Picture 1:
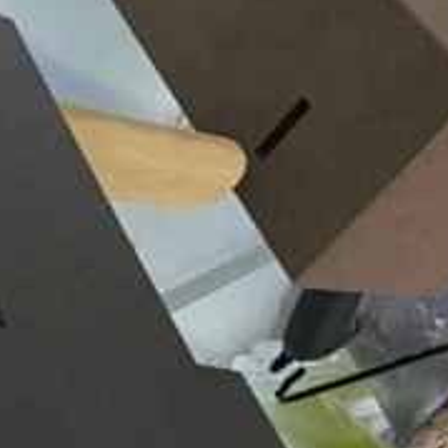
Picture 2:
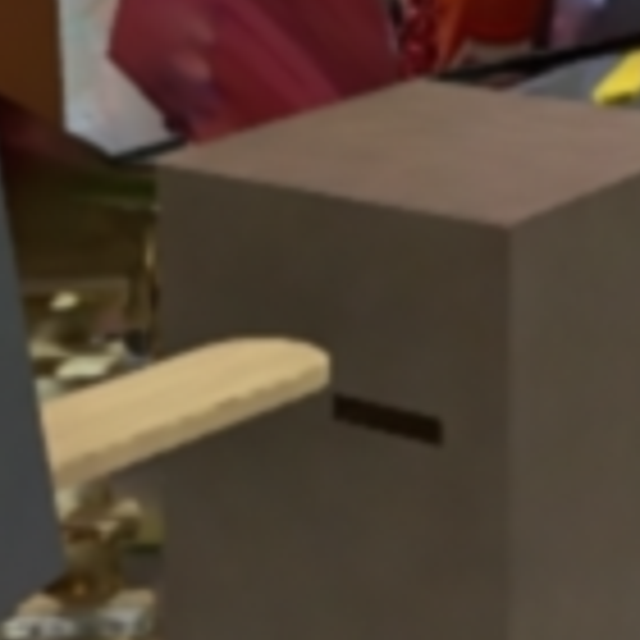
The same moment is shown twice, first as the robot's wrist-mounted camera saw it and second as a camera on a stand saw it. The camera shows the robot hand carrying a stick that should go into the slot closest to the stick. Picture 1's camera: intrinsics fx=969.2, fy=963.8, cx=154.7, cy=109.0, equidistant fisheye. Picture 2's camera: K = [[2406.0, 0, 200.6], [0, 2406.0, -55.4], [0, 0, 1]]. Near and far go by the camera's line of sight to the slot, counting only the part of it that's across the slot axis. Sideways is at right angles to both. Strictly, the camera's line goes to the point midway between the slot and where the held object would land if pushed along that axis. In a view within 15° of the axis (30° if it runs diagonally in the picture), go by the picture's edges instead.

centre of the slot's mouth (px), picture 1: [282, 129]
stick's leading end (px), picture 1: [234, 179]
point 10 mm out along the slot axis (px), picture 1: [237, 116]
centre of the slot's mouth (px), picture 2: [386, 419]
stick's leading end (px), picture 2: [301, 352]
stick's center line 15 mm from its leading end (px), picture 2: [182, 396]
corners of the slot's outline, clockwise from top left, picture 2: [332, 392], [442, 419], [442, 447], [332, 419]
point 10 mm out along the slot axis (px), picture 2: [317, 452]
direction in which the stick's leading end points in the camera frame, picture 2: [0.63, -0.09, 0.77]
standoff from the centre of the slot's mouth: 15.8 mm
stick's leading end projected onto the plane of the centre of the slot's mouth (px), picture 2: [412, 304]
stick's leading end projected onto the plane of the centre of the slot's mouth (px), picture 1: [306, 194]

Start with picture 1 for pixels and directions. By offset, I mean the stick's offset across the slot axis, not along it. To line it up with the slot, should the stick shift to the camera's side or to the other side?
the other side

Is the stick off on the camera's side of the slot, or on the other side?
the camera's side

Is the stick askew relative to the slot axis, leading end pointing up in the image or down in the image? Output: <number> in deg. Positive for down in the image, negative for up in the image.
-1

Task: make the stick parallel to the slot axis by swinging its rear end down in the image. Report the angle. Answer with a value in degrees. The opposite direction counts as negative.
-1

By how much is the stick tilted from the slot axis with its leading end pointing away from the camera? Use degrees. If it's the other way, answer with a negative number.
+2

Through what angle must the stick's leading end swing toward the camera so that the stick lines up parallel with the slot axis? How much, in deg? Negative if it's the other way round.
+2

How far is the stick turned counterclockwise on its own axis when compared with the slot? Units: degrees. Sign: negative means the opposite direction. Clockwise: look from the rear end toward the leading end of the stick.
+2

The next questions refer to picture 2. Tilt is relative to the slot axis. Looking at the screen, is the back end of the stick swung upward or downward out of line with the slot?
upward

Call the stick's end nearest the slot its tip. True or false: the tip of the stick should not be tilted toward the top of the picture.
False
